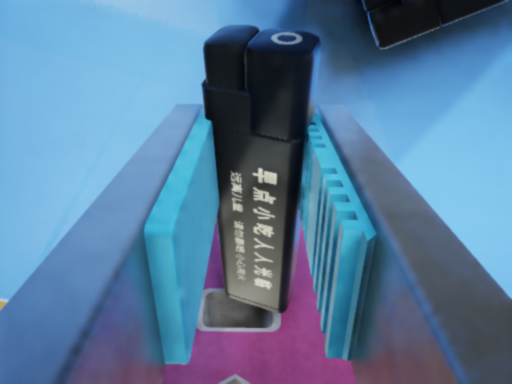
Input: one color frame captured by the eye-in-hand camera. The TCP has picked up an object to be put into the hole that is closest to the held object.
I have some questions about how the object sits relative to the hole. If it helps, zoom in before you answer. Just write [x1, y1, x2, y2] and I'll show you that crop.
[100, 30, 410, 340]
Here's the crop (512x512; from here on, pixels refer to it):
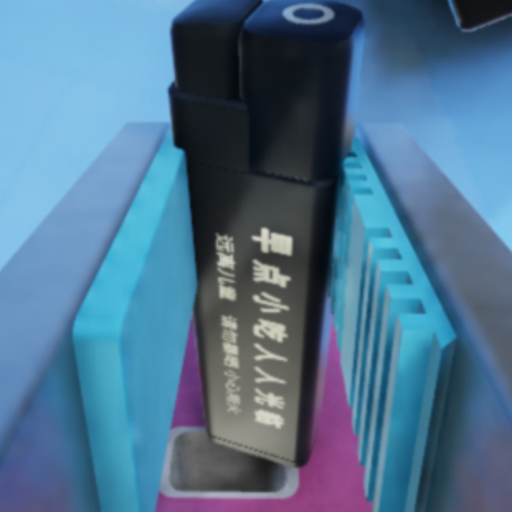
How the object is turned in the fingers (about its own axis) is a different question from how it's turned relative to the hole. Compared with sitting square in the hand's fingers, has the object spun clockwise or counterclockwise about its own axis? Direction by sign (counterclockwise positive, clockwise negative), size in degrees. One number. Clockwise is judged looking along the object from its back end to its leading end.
-19
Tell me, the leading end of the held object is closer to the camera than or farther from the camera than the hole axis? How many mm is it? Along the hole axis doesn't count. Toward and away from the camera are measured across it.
4.9 mm farther
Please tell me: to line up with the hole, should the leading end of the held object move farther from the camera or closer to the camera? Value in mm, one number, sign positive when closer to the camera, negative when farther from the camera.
4.9
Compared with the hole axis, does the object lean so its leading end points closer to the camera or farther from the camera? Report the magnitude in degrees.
1° farther
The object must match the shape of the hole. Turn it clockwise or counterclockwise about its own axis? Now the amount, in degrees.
19° counterclockwise
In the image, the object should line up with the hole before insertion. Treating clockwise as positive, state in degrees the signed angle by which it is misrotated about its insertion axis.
+19°
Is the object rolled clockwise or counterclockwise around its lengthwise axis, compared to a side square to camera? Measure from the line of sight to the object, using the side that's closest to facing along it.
clockwise
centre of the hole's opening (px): (229, 460)
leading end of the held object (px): (262, 432)
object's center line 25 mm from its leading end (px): (262, 346)
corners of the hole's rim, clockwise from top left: (174, 431), (286, 432), (287, 492), (167, 491)
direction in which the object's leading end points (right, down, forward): [0.01, 0.73, 0.68]
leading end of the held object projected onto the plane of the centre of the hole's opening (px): (262, 436)
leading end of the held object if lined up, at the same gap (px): (228, 457)
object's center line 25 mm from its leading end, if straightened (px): (262, 344)
